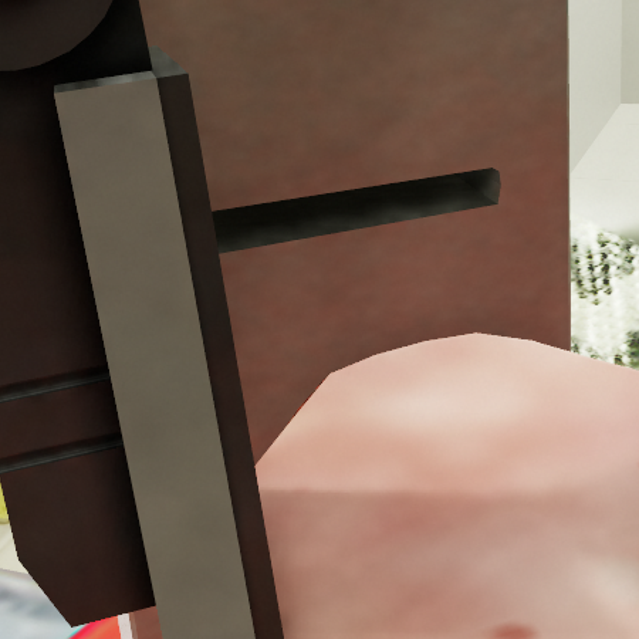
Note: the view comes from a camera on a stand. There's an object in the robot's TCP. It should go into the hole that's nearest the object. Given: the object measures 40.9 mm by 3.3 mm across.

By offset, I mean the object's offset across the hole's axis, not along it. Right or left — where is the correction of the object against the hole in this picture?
Right

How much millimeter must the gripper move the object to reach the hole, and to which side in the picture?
6.1 mm to the right

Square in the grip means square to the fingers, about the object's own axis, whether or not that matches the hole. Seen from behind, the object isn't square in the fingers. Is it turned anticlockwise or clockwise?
anticlockwise

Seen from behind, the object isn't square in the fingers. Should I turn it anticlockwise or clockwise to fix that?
clockwise

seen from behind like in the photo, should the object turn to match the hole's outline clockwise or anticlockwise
clockwise

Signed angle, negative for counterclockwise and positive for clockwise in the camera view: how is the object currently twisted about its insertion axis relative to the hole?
-3°

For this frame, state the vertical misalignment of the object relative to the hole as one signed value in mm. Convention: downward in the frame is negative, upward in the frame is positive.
-2.3 mm
